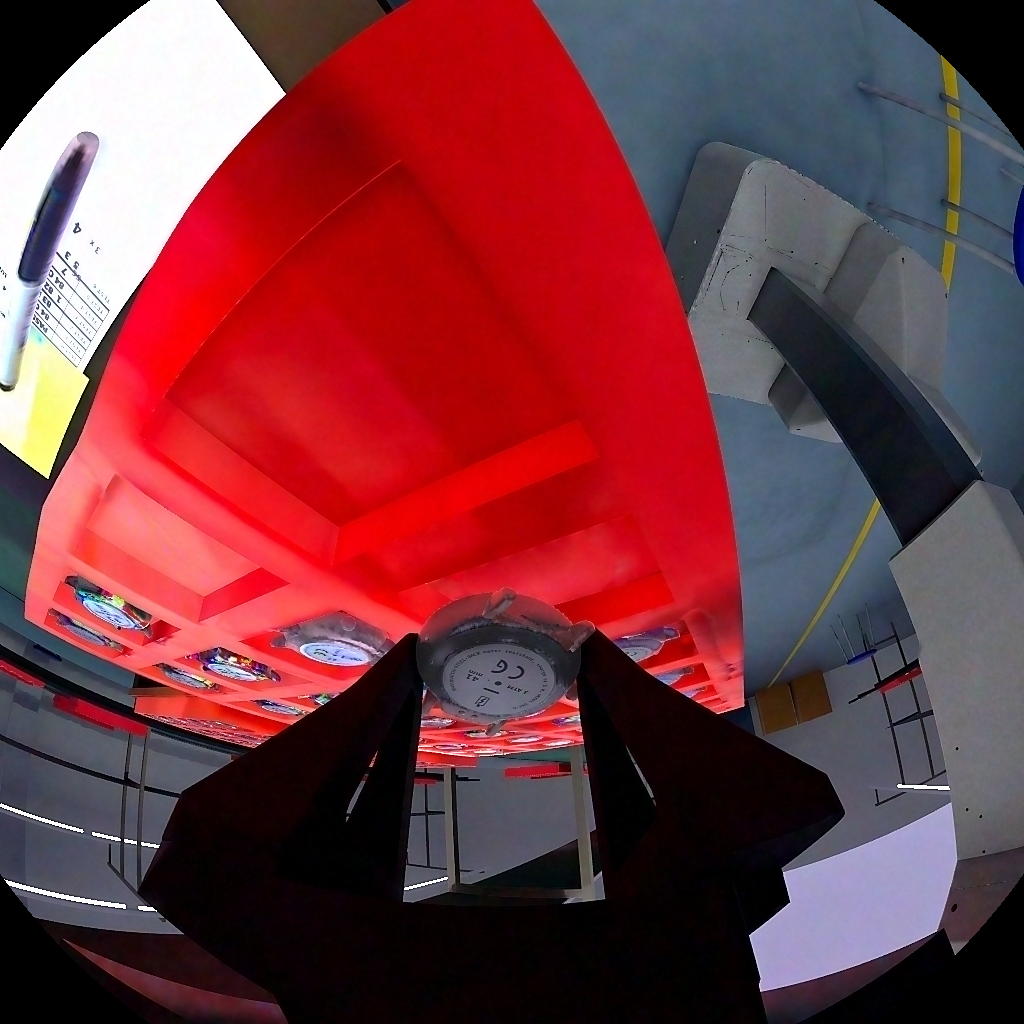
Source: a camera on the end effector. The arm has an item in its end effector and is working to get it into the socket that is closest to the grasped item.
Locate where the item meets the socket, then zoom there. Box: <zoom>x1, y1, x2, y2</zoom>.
<zoom>170, 210, 790, 830</zoom>
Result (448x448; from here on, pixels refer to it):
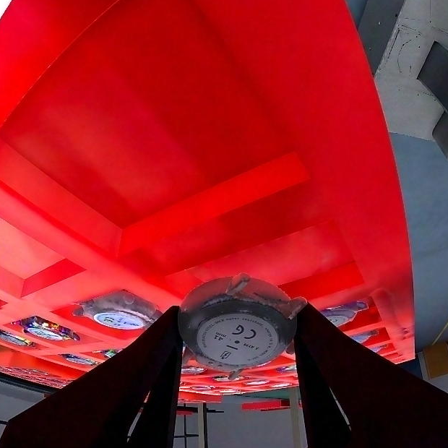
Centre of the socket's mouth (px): (268, 283)
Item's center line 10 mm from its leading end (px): (237, 339)
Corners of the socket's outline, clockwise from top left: (153, 279), (333, 217), (366, 281), (231, 318)
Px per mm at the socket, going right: 2.6
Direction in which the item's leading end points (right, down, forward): [-0.02, -0.46, 0.89]
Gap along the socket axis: 14 mm
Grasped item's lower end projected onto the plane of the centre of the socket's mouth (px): (235, 284)
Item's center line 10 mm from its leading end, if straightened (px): (238, 344)
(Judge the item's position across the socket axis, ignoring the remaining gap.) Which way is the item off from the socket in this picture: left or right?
left
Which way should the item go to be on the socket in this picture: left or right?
right
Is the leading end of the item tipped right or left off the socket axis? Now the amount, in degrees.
Right, 1°
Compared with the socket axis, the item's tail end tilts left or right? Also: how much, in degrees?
Left, 1°
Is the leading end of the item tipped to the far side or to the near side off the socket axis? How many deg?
Far side, 26°
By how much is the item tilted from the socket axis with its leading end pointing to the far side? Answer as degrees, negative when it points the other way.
26
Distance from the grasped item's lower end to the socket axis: 13 mm
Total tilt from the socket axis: 26°
